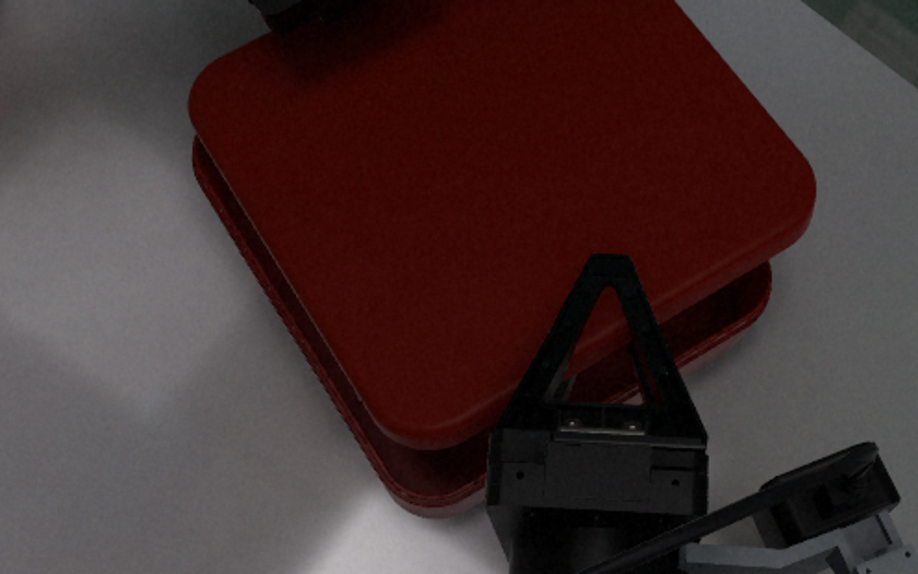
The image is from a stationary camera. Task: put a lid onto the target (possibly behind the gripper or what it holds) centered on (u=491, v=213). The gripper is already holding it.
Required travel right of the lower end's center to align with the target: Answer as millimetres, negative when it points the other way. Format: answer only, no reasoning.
-2.1

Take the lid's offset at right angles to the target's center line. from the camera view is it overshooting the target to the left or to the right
to the right

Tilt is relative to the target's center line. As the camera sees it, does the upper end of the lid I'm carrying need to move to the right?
Yes

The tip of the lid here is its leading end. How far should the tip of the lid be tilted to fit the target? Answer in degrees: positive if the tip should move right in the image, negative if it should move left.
-9°

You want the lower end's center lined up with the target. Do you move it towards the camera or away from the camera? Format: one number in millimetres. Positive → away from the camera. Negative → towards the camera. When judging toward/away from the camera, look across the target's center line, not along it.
-12.1

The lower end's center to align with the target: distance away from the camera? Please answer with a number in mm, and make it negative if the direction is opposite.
-12.1

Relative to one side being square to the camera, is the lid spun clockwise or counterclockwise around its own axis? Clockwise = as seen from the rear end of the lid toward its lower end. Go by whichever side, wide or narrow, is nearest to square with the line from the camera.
counterclockwise

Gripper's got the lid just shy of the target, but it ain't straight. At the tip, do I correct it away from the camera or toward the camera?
Away

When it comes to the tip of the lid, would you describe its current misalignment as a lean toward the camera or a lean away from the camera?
Toward

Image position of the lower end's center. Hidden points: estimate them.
(500,158)

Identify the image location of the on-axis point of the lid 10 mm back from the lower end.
(496,142)

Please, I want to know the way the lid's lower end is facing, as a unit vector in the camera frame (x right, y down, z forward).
[0.01, 0.35, 0.94]

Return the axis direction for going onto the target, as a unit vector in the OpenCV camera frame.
[-0.15, 0.15, 0.98]

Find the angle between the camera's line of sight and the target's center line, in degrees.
20 deg

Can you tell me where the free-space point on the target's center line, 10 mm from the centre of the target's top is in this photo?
(491,204)

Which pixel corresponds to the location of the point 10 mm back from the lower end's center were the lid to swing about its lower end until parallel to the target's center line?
(501,147)

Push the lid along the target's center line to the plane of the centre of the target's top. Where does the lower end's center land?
(498,185)
